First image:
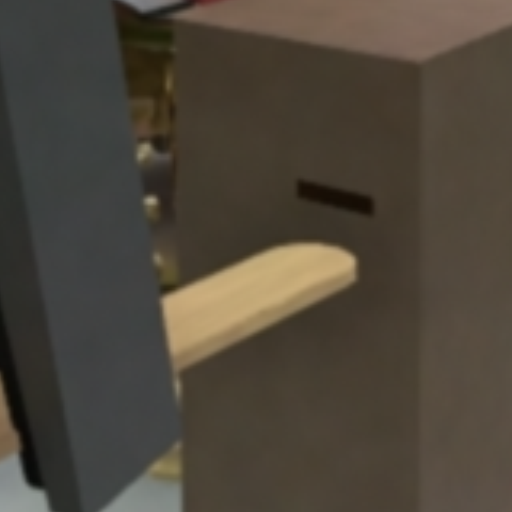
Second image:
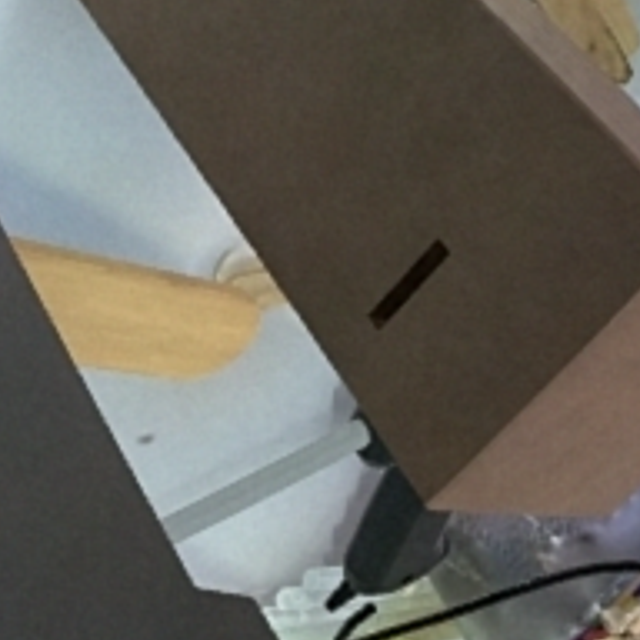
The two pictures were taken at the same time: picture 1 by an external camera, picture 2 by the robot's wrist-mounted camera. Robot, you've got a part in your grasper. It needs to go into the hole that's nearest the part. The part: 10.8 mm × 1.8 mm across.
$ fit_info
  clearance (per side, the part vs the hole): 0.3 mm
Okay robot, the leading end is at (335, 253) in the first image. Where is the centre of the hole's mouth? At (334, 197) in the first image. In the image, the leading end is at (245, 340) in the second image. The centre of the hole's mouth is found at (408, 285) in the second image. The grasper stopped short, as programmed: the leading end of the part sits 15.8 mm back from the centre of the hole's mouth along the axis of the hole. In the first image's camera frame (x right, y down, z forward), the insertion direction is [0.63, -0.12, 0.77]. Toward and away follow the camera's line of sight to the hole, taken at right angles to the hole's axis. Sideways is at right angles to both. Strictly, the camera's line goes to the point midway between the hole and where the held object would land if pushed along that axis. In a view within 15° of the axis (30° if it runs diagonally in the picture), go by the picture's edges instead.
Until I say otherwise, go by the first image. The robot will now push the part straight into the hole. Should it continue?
No. Shift the part 6 mm up in the image and 9 mm away from the camera. Then guide it straight in.

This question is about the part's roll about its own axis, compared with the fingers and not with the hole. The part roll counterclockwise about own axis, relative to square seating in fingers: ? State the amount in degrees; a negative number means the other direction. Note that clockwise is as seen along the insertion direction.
-3
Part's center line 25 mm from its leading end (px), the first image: (193, 320)
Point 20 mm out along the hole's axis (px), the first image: (234, 245)
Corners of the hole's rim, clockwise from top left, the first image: (296, 178), (373, 197), (373, 217), (296, 197)
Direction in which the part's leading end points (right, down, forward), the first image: [0.63, -0.09, 0.77]
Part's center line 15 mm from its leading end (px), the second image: (136, 322)
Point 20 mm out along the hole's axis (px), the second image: (286, 248)
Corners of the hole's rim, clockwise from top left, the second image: (438, 236), (451, 253), (378, 332), (366, 315)
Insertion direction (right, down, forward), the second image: [0.71, 0.19, 0.68]
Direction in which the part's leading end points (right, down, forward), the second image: [0.69, 0.16, 0.70]
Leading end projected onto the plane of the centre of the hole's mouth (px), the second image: (342, 361)
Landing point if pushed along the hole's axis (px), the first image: (411, 213)

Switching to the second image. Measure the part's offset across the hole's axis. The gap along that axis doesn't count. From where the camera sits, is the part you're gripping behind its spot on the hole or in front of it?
Behind

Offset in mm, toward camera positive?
-6 mm
